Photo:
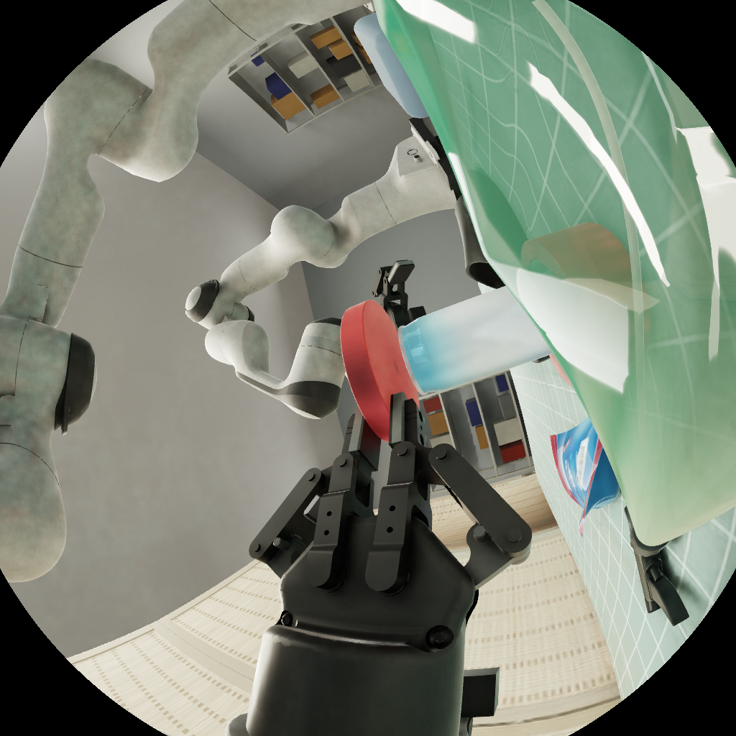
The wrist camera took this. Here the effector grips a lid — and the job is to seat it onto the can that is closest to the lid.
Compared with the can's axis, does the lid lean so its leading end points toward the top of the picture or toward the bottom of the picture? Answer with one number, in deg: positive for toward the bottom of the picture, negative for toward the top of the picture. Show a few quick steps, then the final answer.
Leading end at (396, 367)
10 mm back along its center line: (382, 371)
If it were straight, that would be at (382, 371)
The difference has a component of 0.3 px toward the top of the picture
At about 1.46 px/mm, that's 0.3 / 1.46 = 0.2 mm
Its rear end leans asin(0.2 / 10) = 1° that way, so its leading end points toward the bottom of the picture
So: 1
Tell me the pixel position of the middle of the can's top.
(412, 360)
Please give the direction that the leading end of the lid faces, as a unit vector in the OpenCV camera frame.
[0.89, -0.30, -0.34]
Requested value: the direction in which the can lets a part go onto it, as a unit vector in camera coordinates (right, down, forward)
[0.88, -0.31, -0.35]
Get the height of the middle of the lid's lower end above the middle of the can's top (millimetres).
10.9 mm
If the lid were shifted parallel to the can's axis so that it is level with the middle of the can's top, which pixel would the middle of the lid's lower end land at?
(411, 361)
